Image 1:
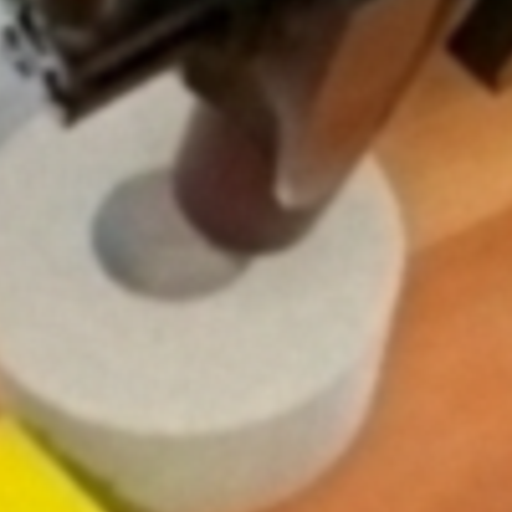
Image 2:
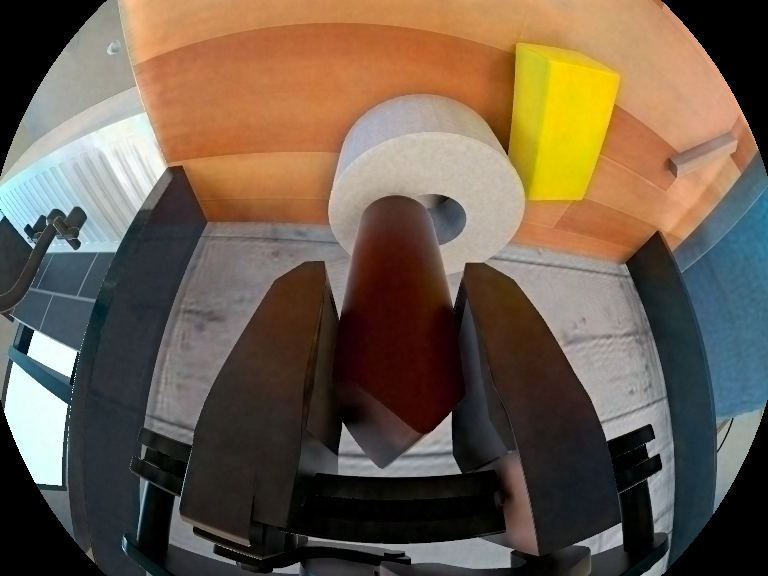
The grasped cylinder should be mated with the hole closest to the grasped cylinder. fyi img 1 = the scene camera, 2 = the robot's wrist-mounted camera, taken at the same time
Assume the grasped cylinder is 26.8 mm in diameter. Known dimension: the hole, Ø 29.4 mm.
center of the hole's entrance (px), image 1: (174, 230)
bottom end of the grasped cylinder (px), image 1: (248, 184)
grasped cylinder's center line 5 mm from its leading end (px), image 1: (254, 171)
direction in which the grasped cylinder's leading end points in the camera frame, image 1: [-0.09, 0.37, 0.93]
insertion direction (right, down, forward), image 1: [0.08, 0.58, 0.81]
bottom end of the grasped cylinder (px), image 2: (395, 228)
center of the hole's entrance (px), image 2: (429, 223)
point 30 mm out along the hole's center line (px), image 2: (437, 290)
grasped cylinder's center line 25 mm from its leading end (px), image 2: (396, 271)
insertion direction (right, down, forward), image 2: [0.01, -0.86, 0.52]
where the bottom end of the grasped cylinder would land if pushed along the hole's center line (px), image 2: (395, 216)
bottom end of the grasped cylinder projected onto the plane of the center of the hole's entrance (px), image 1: (247, 207)
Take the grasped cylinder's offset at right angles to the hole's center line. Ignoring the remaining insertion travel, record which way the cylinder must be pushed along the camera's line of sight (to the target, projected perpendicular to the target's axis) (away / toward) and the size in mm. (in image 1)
Toward, 5.0 mm
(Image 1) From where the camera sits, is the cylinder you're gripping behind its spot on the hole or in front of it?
Behind
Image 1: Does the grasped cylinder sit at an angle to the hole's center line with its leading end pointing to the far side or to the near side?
far side
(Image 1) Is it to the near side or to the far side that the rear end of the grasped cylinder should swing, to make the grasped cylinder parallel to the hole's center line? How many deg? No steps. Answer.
far side, 13 degrees
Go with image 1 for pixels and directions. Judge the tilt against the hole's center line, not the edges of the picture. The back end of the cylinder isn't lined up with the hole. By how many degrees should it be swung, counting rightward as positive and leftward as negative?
-11°
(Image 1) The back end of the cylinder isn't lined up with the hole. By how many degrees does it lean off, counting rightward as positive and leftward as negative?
+11°
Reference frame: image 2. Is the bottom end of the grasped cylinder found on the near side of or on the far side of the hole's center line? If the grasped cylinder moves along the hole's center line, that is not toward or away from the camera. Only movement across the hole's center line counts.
near side
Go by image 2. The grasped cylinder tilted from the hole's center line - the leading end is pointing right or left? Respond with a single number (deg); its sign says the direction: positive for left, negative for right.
1
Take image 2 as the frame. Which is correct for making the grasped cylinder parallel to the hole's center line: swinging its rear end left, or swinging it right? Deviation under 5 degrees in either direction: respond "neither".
neither
